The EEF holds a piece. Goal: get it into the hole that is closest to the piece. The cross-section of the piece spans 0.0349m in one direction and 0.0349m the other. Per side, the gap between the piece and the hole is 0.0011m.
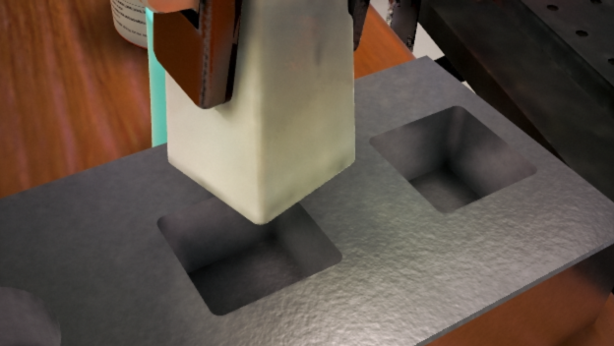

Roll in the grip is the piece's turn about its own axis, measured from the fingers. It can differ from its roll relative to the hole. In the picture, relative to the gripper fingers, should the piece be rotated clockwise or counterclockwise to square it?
It should be rotated clockwise.

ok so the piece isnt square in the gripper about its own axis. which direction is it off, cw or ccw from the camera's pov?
ccw

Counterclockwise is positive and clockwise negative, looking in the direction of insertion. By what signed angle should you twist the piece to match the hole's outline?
-15°

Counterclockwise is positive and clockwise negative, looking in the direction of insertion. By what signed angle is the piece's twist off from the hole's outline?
+15°

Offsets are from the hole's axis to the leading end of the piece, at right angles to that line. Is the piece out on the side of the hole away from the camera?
Yes

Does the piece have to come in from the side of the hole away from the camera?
Yes

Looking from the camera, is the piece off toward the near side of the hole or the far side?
Far side

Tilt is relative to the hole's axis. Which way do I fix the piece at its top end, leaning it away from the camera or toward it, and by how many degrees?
Toward the camera, 2°

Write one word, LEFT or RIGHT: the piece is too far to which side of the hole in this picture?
RIGHT

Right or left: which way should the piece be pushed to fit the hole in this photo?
It should be pushed to the left.
